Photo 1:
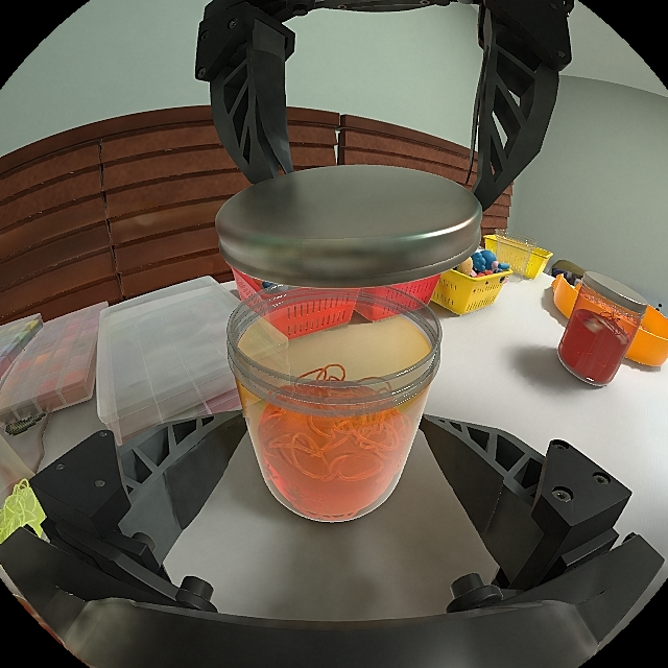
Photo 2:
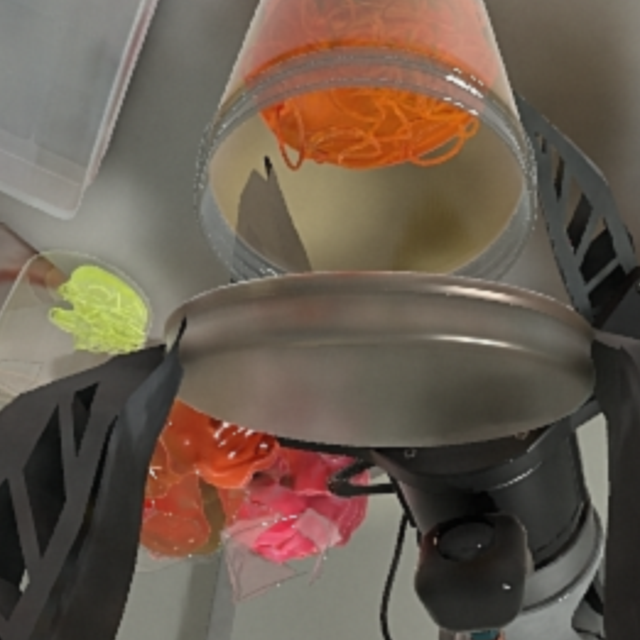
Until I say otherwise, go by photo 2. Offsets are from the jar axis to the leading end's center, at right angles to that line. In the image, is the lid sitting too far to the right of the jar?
Yes
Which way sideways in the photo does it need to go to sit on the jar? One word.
left
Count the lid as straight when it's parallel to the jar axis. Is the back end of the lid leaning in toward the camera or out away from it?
away
